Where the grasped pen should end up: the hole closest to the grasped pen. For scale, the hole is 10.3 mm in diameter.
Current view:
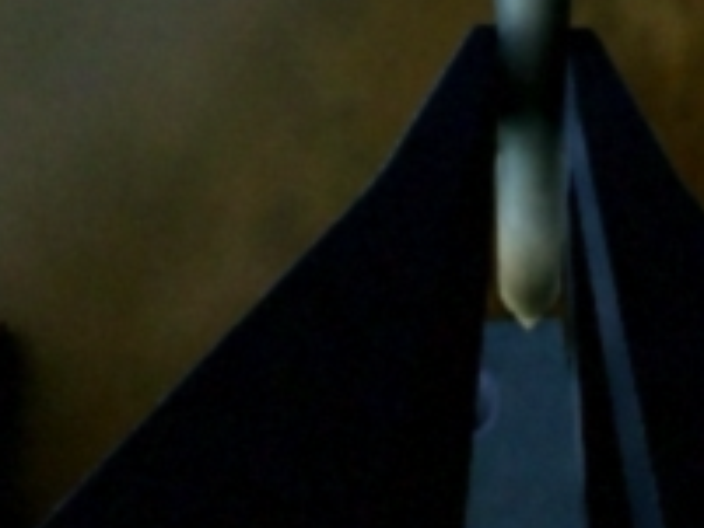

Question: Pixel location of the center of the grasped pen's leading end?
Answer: (528, 325)
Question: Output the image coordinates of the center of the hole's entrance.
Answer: (463, 398)
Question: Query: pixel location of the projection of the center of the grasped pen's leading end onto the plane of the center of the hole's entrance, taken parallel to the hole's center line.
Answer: (515, 379)
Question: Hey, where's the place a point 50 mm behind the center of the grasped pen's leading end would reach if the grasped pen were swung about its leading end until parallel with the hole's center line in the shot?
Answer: (583, 108)
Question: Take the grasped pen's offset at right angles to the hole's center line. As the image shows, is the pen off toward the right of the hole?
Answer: Yes
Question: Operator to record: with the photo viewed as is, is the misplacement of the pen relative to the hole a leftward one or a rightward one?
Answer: Rightward
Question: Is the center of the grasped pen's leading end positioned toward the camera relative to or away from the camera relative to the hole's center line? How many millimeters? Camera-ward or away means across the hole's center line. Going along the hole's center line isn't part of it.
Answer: away, 5 mm
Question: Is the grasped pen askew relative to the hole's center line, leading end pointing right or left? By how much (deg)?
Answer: right, 7°
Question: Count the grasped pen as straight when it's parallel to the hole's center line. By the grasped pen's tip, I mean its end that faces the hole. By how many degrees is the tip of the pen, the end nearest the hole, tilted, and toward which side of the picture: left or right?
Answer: 7° to the right
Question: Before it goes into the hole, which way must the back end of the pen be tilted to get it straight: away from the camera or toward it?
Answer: The back end must be tilted 8° away from the camera.
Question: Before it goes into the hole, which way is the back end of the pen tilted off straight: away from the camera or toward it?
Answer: The back end is tilted 8° toward the camera.
